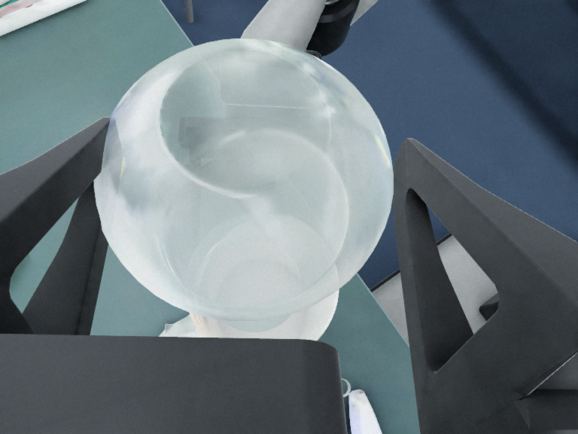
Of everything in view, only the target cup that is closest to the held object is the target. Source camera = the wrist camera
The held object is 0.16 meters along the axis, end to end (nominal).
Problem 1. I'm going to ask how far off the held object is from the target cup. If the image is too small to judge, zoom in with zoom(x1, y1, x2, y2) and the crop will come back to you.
zoom(50, 84, 400, 434)
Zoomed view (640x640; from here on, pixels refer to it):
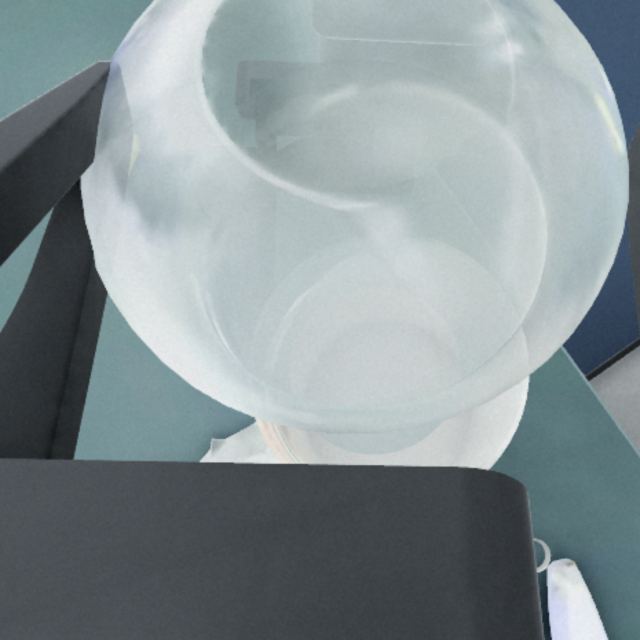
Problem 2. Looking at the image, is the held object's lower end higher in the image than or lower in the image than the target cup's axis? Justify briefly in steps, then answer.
Lower end at (375, 367), target cup at (389, 364)
Gap along the axis ≈ 5.8 mm
Pushed straight in, it lands at (375, 369)
Its miss has a component of 5.6 px down in the image
Scale that way ≈ 3.22 px/mm
Offset = 5.6 / 3.22 = 1.7 mm
Answer: lower
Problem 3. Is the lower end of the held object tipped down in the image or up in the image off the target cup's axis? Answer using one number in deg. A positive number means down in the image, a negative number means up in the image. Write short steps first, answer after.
Lower end at (375, 367)
50 mm back along its center line: (372, 318)
If it were straight, that would be at (374, 336)
The difference has a component of 18.6 px up in the image
At about 4.0 px/mm, that's 18.6 / 4.0 = 4.6 mm
Its tail end leans asin(4.6 / 50) = 5° that way, so its lower end points down in the image
Answer: 5
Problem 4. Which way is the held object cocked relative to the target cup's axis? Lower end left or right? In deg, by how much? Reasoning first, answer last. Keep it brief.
Lower end at (375, 367)
50 mm back along its center line: (372, 318)
If it were straight, that would be at (374, 336)
The difference has a component of 3.1 px left
At about 4.07 px/mm, that's 3.1 / 4.07 = 0.8 mm
Its tail end leans asin(0.8 / 50) = 1° that way, so its lower end points right
Answer: right, 1 deg
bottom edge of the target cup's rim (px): (387, 505)
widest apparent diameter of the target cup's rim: 269 px
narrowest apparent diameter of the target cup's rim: 266 px
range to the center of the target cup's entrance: 25.8 cm
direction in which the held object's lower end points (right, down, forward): [-0.05, 0.38, 0.92]
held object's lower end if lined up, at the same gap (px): (389, 361)
